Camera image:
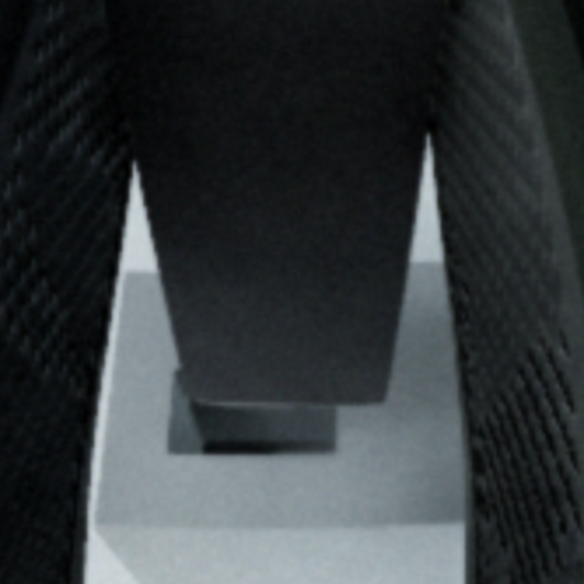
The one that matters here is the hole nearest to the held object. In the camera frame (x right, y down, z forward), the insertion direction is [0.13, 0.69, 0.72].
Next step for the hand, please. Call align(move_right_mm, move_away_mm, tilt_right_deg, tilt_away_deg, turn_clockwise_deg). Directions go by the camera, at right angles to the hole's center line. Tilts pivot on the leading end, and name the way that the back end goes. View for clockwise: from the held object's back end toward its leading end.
align(-4.8, 6.5, -4, 1, 0)

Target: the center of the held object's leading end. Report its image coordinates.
[289, 386]

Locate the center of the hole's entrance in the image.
[252, 410]

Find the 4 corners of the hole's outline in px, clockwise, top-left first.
[173, 368], [337, 365], [336, 453], [166, 454]

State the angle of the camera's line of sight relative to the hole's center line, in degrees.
24.9°

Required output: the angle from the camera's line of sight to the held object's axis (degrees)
24.8°

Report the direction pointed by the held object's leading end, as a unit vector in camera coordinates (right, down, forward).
[0.06, 0.68, 0.73]

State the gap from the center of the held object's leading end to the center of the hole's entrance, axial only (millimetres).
17.8 mm

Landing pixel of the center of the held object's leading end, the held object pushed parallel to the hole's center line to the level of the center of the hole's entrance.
[301, 446]

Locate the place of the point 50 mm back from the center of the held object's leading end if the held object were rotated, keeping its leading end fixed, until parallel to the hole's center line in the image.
[227, 80]
